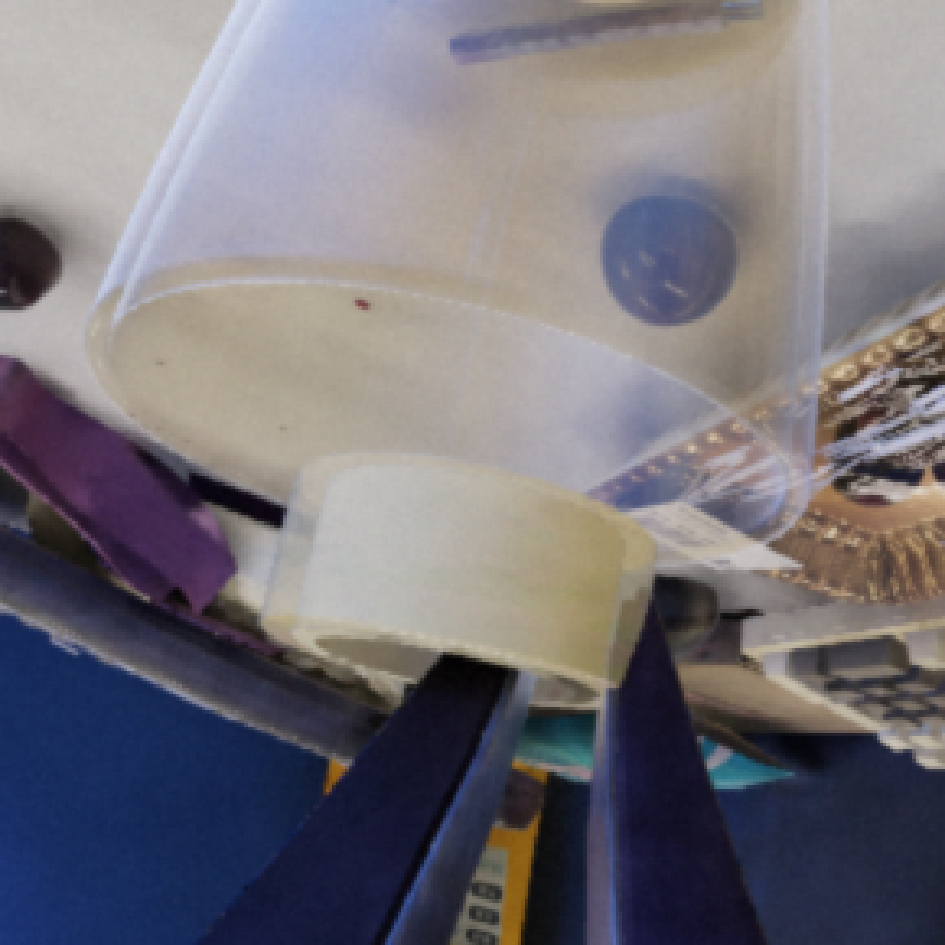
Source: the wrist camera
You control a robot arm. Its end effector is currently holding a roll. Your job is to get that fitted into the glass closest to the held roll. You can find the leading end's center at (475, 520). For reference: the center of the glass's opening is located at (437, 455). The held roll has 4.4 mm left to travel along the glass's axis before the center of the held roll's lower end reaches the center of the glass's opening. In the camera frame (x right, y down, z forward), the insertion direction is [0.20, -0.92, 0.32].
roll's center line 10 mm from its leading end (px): (457, 606)
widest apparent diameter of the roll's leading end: 370 px
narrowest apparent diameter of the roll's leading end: 99 px
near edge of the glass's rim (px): (462, 294)
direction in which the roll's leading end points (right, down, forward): [0.19, -0.93, 0.30]
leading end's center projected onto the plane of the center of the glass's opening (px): (483, 483)
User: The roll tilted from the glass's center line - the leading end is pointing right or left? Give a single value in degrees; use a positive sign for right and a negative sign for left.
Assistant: -1
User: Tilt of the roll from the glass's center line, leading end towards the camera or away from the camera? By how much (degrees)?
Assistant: 1° towards
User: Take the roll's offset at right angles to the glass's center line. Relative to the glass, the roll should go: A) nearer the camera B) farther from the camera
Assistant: A
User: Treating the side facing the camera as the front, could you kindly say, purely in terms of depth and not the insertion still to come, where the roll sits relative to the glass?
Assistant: Behind it
